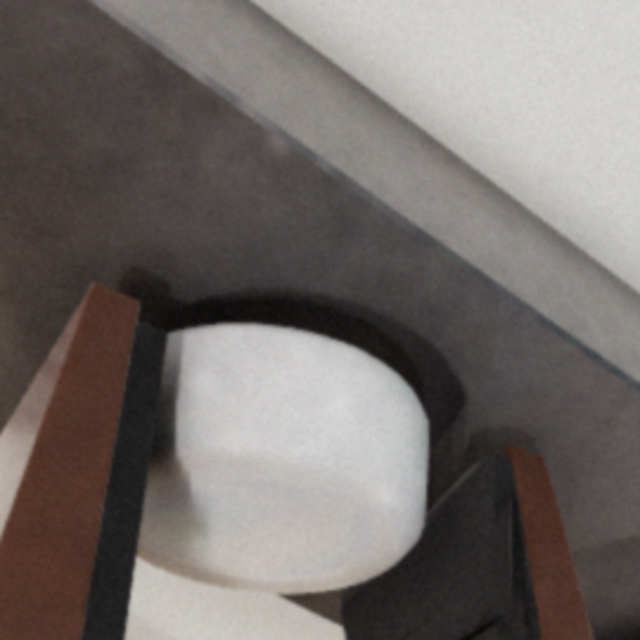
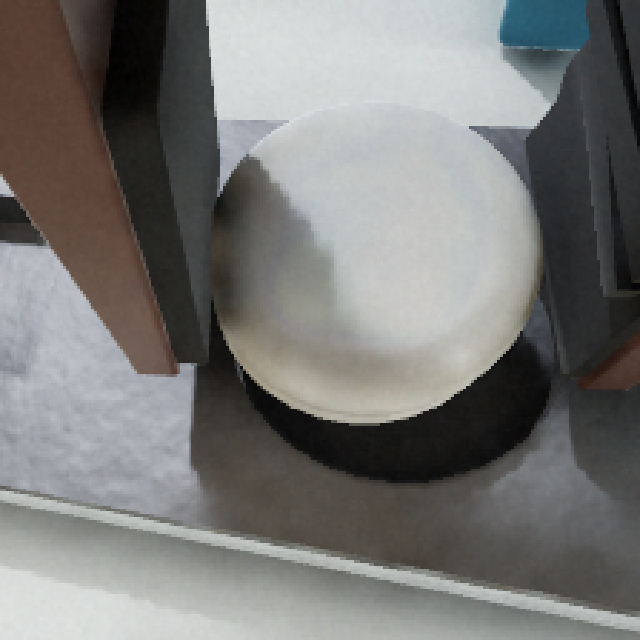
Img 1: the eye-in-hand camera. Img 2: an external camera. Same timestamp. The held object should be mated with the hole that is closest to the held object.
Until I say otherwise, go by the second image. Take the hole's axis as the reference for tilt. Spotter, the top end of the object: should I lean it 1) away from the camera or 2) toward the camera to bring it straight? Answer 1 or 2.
1

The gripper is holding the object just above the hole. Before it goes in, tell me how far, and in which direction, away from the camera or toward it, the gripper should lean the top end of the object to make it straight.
7.2 degrees, away from the camera

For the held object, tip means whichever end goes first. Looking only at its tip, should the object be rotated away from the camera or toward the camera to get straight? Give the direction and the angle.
Toward the camera, 7.2°

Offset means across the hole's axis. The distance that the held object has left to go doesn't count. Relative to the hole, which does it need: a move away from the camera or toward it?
toward

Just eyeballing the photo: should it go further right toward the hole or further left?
It should go further right.

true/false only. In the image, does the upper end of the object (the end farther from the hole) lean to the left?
false

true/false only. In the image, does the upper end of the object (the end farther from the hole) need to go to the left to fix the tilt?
true
